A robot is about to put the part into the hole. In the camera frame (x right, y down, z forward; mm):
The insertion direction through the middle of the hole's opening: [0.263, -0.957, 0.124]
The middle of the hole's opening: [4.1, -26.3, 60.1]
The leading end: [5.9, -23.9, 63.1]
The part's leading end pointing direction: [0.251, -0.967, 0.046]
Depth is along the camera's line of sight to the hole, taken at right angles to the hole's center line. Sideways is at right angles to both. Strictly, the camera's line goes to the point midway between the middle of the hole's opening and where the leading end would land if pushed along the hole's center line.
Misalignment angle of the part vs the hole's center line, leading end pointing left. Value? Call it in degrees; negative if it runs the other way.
1

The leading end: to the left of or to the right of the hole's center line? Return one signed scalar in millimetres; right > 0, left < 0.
2.5

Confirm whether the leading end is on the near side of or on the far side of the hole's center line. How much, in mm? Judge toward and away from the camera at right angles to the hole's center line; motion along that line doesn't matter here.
Far side, 3.2 mm

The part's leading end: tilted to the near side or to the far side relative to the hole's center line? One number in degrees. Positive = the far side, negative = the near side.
-4
